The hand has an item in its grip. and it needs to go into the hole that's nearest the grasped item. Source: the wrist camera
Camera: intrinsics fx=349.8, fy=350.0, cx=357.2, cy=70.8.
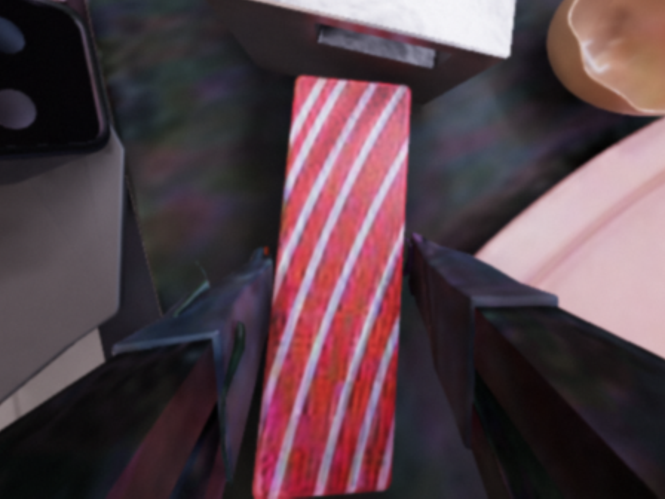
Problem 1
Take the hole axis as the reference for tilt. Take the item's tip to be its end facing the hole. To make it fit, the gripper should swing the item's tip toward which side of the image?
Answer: Right
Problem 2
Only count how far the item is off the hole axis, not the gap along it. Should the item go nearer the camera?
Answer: Yes
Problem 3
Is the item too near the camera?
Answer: No
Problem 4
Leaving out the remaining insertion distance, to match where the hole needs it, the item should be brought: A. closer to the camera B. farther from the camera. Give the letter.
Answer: A
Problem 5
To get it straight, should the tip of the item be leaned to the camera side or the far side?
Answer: Lean it 5° to the far side.
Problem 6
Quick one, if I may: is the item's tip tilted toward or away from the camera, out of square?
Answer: Toward
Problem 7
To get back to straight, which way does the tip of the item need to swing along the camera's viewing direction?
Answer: Away from the camera
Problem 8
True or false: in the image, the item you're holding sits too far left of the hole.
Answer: True
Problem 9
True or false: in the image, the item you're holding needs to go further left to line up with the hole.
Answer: False
